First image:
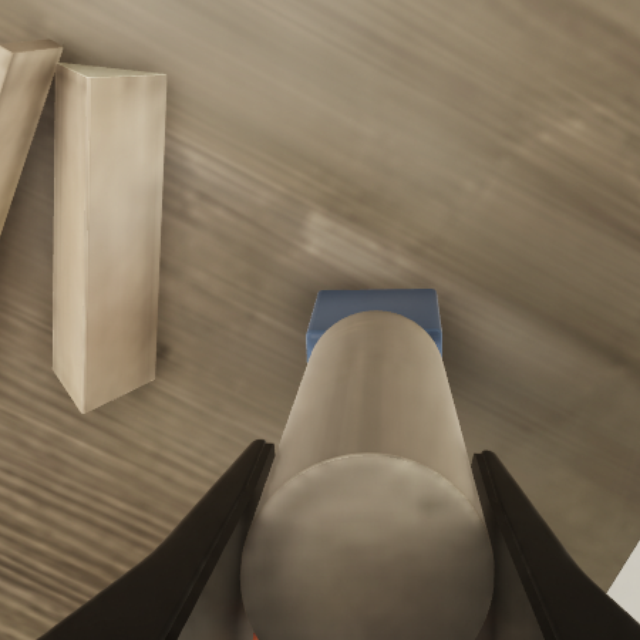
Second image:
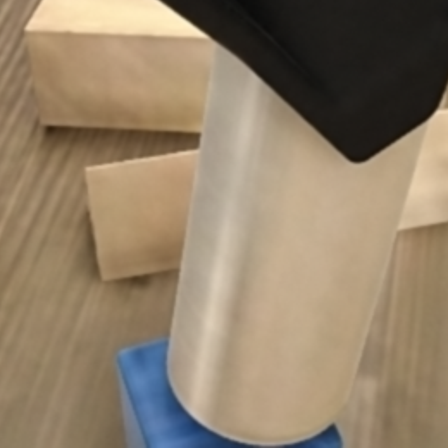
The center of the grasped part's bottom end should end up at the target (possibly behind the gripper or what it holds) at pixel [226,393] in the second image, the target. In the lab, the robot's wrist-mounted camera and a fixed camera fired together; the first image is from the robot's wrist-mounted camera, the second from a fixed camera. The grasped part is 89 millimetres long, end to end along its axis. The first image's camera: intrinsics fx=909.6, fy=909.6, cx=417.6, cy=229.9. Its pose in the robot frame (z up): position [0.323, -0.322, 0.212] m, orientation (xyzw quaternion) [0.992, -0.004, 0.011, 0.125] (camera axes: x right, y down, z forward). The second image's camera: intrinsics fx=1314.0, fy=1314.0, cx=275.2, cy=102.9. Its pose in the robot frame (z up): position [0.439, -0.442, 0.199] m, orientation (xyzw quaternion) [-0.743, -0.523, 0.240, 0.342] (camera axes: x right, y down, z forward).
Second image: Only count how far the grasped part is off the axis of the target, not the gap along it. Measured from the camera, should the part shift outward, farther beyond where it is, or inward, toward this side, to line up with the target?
Inward
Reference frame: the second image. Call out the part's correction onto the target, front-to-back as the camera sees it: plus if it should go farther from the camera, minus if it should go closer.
-1 mm
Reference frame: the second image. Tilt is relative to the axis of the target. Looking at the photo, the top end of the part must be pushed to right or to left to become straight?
left
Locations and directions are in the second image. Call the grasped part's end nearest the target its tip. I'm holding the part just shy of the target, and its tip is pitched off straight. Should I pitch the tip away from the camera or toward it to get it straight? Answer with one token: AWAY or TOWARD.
AWAY
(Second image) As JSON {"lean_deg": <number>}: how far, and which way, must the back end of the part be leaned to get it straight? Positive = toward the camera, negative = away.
{"lean_deg": 2}
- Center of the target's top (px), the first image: x=375, y=393
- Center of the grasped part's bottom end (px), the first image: x=375, y=378
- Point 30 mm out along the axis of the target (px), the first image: x=371, y=462
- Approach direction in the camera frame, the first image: [-0.02, -0.25, 0.97]
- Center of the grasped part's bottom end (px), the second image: x=259, y=369
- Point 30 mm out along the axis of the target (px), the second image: x=221, y=264
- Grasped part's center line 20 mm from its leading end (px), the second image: x=279, y=280
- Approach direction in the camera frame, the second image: [0.00, 0.76, 0.65]
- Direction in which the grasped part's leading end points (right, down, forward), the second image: [-0.15, 0.78, 0.61]
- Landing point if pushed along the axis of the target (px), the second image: x=259, y=385
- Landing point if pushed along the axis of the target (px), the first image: x=376, y=370
